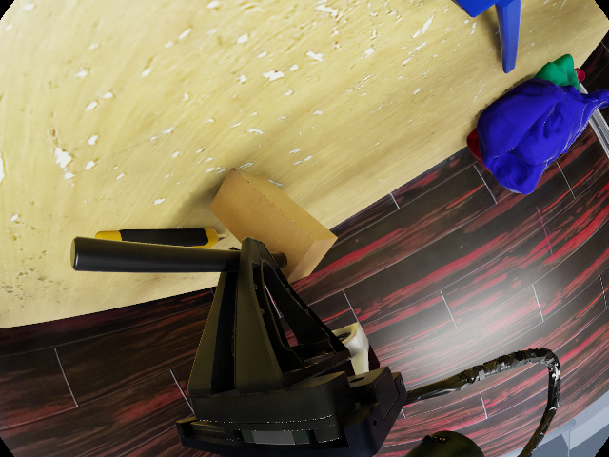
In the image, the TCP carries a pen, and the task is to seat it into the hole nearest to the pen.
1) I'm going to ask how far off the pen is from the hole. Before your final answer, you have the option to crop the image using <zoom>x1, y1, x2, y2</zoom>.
<zoom>230, 200, 330, 300</zoom>
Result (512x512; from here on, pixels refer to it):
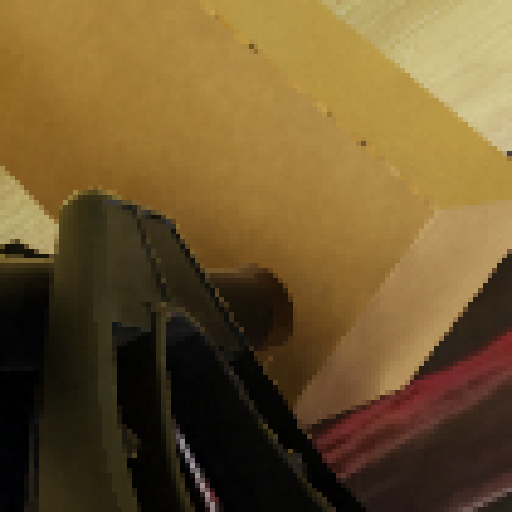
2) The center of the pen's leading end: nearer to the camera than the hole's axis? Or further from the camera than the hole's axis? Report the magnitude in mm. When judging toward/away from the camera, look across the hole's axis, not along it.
Nearer, 0.9 mm
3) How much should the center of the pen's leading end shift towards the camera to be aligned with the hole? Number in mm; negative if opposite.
-0.9
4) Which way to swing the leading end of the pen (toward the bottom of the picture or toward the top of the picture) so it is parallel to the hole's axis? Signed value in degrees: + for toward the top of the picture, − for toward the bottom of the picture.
7.2
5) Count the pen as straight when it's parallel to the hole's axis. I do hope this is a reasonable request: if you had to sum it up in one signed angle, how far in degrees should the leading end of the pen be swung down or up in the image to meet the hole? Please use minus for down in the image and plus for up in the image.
+7.2°
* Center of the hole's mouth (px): (250, 314)
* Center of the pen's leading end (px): (240, 315)
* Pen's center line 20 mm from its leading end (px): (142, 314)
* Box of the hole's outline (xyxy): [208, 264, 293, 364]
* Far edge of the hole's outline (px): (208, 323)
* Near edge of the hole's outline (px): (293, 304)
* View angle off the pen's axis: 33.3°
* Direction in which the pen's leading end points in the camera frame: [0.46, 0.11, 0.88]
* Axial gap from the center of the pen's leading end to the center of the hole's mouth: 3.6 mm
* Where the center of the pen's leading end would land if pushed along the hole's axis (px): (255, 311)
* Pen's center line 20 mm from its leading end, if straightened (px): (145, 337)
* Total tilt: 7.2°
